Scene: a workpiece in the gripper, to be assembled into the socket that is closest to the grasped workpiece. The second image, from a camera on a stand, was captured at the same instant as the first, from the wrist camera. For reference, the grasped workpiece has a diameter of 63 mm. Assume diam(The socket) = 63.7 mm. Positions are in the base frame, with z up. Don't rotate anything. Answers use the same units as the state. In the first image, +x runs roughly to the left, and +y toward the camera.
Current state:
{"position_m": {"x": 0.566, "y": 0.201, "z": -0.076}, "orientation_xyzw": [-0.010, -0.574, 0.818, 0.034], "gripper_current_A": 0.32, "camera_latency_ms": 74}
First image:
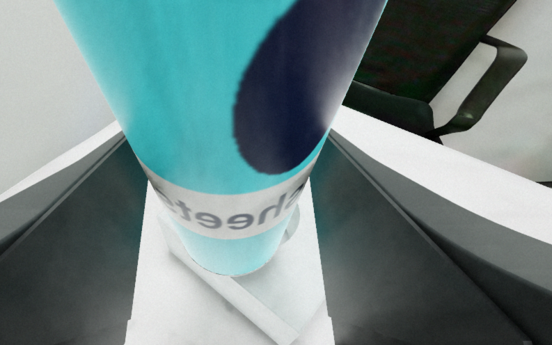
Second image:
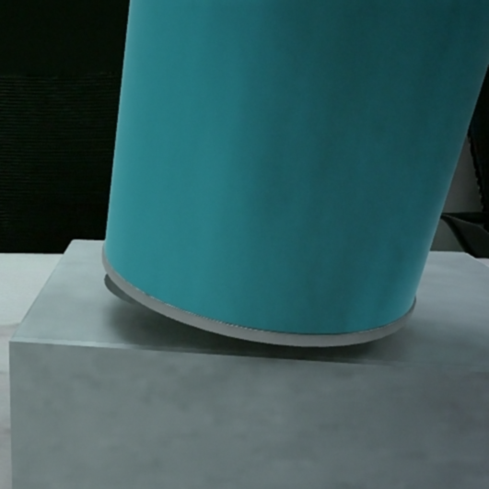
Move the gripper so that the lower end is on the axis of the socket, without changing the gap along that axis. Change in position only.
{"x": -0.017, "y": -0.019, "z": 0.000}

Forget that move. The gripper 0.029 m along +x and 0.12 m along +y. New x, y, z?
{"x": 0.595, "y": 0.321, "z": -0.076}

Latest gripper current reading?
0.32 A
